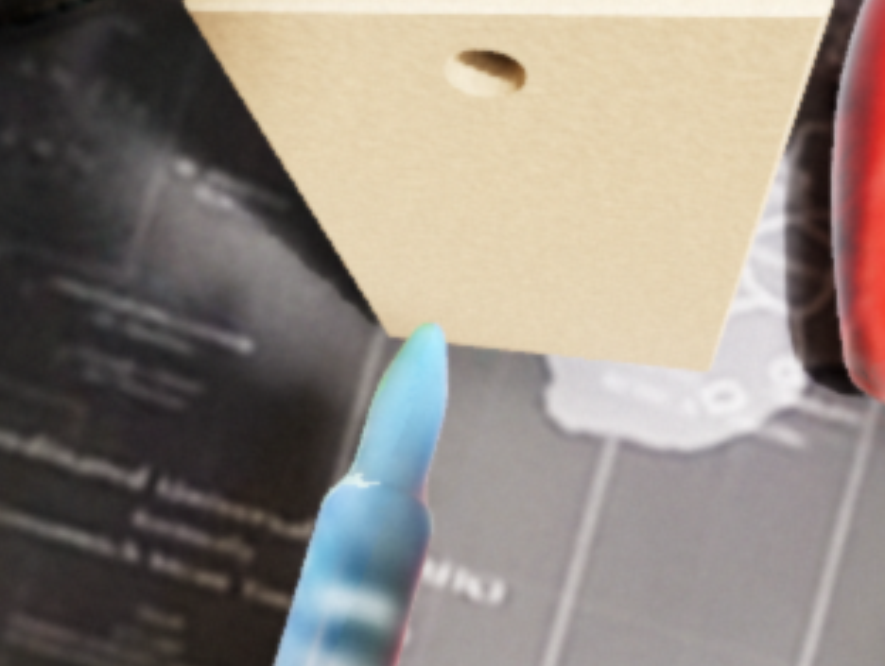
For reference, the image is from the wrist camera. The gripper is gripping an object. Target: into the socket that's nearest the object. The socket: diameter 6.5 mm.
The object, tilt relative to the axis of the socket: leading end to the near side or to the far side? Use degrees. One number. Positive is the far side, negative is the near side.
8
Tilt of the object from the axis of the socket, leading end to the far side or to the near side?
Far side
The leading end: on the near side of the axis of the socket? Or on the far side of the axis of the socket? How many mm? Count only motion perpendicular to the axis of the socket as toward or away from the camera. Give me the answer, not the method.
0.3 mm to the near side
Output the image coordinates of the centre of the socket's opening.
x=484, y=74
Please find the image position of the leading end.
x=430, y=324
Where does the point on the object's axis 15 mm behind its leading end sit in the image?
x=389, y=511
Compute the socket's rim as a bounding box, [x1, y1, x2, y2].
[442, 49, 526, 97]
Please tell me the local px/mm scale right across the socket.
13.0
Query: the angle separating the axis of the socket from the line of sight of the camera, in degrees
60
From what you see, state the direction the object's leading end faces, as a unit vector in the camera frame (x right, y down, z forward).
[0.23, -0.96, 0.19]
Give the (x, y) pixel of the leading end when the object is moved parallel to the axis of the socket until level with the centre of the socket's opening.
x=482, y=71
